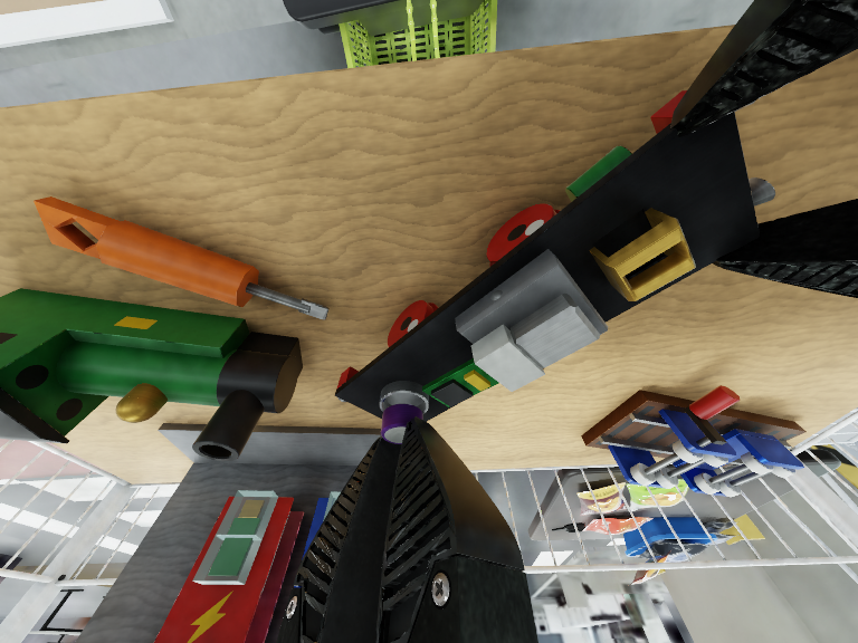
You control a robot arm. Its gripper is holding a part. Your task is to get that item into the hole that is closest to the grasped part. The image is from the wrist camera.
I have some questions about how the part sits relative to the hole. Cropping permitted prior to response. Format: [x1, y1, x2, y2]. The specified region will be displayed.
[340, 360, 460, 480]
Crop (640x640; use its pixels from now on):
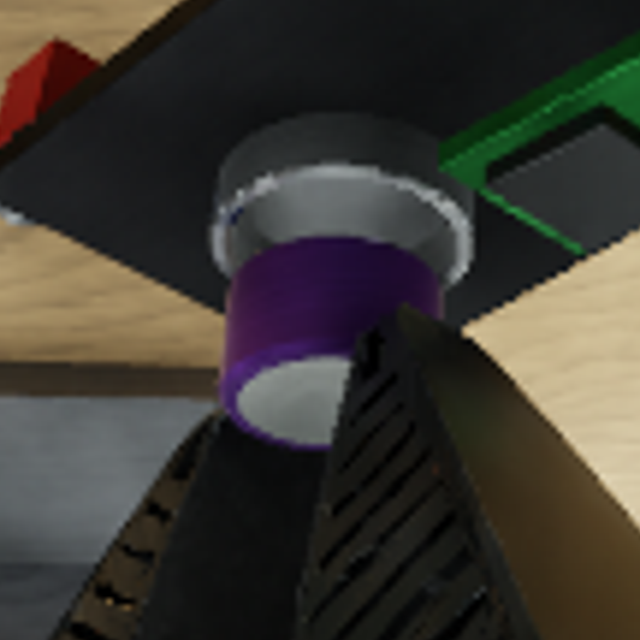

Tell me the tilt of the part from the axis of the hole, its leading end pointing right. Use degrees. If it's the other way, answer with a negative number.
-2

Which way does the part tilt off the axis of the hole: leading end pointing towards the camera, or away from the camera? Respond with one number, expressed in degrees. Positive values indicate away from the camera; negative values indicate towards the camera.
-2

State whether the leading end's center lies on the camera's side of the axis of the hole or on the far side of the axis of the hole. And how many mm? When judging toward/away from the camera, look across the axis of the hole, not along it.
0.2 mm to the far side
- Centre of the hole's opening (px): [341, 248]
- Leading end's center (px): [336, 288]
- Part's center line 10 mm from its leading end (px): [330, 403]
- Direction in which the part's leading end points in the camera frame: [-0.03, -0.65, 0.76]
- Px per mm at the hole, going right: 11.5
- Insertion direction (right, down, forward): [-0.01, -0.62, 0.78]
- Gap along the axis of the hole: 3.8 mm
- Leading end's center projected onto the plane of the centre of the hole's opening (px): [339, 249]
